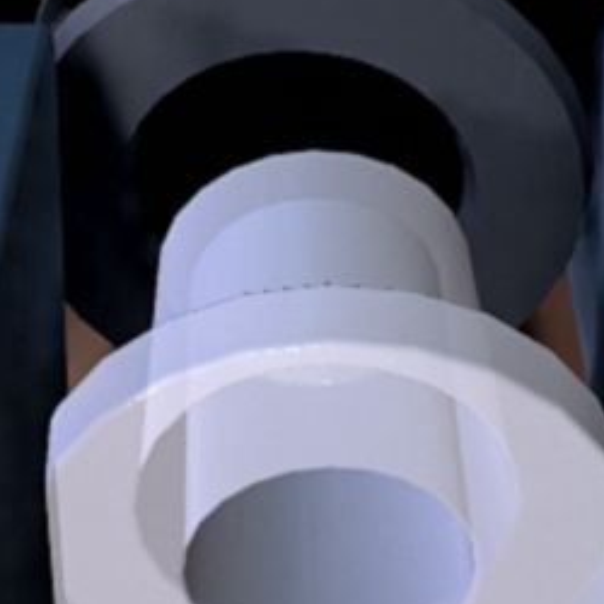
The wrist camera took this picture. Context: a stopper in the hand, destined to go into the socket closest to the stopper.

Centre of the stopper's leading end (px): (313, 270)
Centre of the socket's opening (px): (297, 195)
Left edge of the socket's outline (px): (128, 187)
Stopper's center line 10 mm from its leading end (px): (326, 507)
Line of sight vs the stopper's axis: 41.5°
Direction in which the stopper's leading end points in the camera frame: [0.00, -0.52, 0.85]
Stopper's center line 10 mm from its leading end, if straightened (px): (305, 506)
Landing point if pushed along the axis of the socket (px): (314, 236)
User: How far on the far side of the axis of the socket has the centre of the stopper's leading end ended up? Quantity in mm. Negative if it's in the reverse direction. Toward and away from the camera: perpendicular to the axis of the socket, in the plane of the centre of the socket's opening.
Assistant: 1.7
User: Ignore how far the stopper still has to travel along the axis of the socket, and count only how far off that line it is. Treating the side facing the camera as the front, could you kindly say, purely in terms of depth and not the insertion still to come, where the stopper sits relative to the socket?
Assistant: Behind it
